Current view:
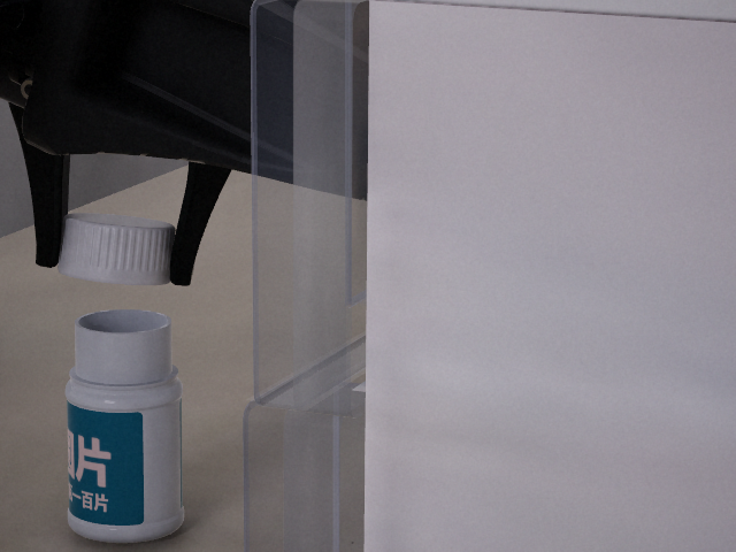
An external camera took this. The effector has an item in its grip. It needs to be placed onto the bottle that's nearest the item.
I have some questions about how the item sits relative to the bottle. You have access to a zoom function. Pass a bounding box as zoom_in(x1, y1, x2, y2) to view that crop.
zoom_in(0, 200, 210, 410)
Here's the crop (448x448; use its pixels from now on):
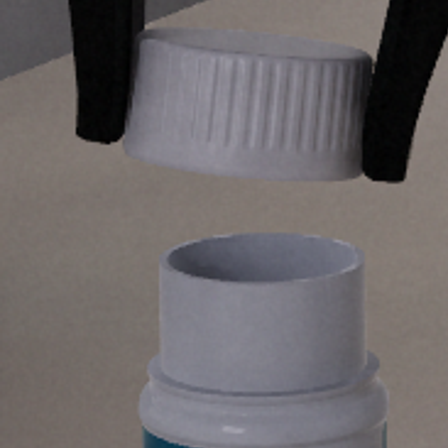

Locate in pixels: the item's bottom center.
(243, 163)

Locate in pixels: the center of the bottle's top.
(262, 257)

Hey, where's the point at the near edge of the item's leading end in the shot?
(244, 178)

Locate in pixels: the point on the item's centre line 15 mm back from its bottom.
(253, 63)

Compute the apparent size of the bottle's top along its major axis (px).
205 px

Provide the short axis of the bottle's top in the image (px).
51 px

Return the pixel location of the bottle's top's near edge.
(262, 284)

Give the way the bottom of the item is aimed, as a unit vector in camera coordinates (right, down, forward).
[-0.11, 0.99, 0.11]

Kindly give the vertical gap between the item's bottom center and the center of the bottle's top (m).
0.0153 m

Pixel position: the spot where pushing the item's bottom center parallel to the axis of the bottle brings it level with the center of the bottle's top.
(244, 263)

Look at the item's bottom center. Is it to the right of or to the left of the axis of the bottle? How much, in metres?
Left, 0.0026 m

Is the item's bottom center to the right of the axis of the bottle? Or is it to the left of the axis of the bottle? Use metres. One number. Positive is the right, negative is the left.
-0.0026

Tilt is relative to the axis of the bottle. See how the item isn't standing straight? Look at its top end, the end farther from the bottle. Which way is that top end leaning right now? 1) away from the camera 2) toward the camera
1

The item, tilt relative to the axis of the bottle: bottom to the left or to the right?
Left

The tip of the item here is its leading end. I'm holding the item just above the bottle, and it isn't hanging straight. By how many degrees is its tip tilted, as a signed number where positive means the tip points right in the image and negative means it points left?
-6°

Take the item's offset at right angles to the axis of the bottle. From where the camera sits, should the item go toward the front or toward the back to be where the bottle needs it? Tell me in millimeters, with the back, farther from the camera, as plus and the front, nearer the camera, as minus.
+2.9 mm

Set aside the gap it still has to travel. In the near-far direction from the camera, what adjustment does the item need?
Move it farther from the camera.
